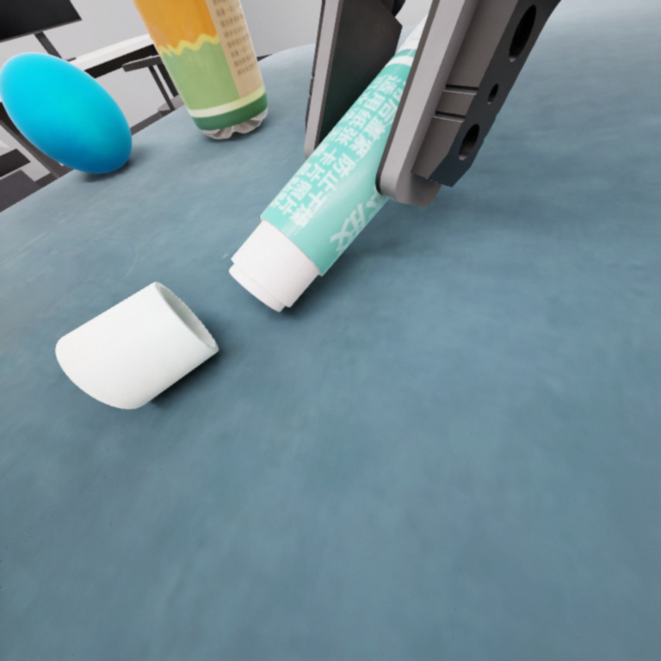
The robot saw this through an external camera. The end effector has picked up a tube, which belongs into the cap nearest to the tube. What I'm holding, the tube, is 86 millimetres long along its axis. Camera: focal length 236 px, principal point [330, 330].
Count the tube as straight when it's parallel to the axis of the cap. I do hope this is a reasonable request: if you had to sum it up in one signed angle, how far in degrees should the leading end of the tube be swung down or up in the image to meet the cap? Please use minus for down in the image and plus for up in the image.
+15°
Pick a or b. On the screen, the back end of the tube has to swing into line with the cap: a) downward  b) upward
a
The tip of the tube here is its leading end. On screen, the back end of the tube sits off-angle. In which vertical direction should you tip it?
Down
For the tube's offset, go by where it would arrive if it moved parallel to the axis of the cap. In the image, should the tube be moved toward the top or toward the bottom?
Top
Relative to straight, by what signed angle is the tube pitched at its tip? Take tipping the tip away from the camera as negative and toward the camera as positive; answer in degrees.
-12°
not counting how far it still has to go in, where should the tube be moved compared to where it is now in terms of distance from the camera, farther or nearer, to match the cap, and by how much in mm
farther, 4.6 mm
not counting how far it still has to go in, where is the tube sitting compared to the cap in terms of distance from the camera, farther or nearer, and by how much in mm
nearer, 4.6 mm
